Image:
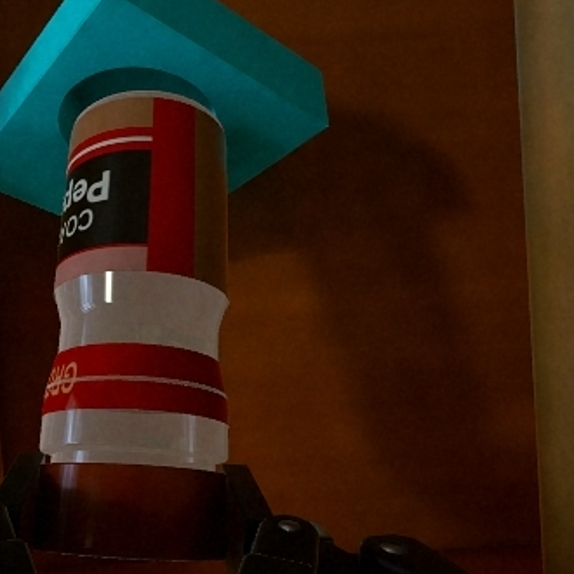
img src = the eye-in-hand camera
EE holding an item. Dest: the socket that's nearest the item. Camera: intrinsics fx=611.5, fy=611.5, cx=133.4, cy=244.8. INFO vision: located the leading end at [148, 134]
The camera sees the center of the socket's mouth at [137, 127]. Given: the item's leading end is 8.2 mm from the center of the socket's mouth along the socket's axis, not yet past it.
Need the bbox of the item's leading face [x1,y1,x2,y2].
[75, 86, 222, 172]

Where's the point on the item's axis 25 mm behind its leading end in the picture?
[145, 197]

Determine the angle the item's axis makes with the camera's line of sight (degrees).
55.5

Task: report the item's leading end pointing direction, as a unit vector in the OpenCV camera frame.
[0.05, -0.91, 0.41]

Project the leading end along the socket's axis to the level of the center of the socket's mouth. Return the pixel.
[149, 116]

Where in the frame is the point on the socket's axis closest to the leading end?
[136, 144]

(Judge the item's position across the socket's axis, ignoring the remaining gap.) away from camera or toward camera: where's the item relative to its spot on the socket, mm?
toward camera, 6.1 mm

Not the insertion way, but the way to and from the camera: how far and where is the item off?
6.1 mm too close to the camera

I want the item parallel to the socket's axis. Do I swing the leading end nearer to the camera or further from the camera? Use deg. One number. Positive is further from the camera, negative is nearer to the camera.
+6.6

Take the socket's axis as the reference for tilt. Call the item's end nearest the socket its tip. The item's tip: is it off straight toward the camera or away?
Toward, by 6.6°.

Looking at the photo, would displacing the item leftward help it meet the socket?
Yes
